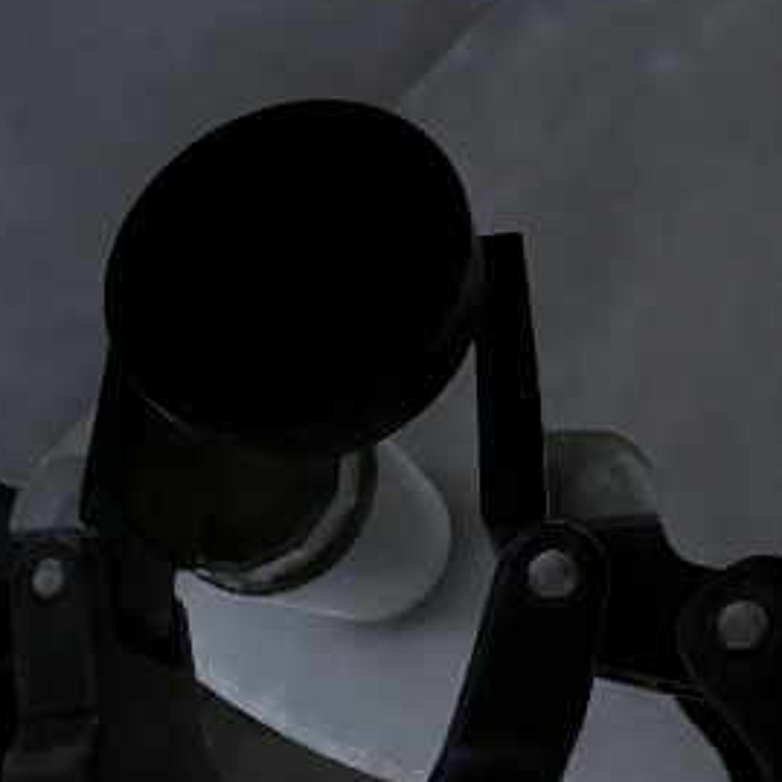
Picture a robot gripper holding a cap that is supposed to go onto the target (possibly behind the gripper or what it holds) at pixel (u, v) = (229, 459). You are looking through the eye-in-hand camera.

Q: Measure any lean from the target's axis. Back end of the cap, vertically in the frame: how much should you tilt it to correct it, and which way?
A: 4.8°, down
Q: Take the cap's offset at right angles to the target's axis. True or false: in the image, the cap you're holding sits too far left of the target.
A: False
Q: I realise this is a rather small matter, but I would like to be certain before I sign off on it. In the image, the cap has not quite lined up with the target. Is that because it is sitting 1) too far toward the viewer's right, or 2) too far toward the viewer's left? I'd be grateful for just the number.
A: 1
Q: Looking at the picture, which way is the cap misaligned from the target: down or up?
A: Up
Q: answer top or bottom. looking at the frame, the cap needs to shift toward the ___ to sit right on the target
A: bottom
